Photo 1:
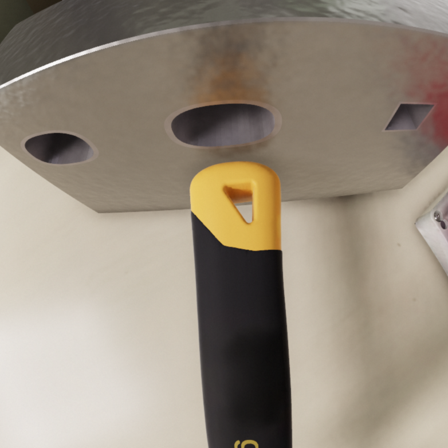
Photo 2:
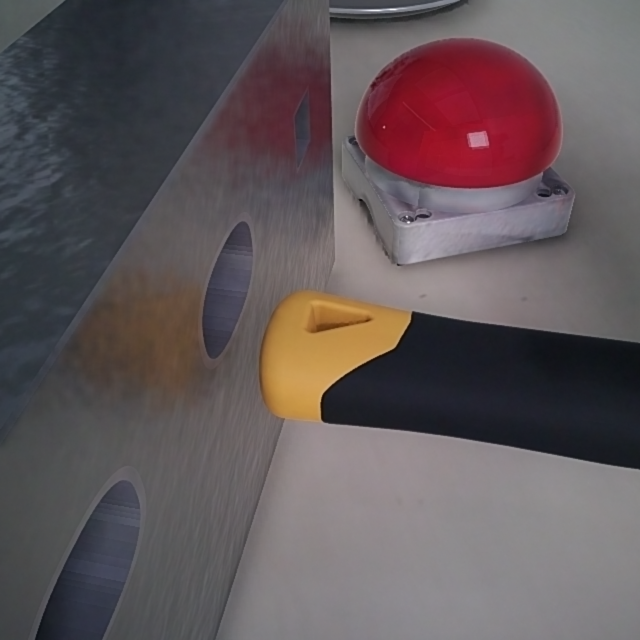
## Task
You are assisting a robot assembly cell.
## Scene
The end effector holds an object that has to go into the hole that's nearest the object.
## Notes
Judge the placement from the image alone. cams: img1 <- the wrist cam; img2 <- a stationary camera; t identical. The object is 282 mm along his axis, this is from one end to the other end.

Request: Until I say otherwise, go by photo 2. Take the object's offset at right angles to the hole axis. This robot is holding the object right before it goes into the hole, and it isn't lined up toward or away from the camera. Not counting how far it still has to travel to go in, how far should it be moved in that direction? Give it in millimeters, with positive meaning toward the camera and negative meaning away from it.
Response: +16.0 mm
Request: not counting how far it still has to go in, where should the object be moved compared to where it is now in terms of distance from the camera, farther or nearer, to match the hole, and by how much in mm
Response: nearer, 16.0 mm
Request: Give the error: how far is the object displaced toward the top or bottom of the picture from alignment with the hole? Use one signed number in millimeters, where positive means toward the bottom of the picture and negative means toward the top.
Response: +13.5 mm
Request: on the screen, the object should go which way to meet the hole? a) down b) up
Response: b
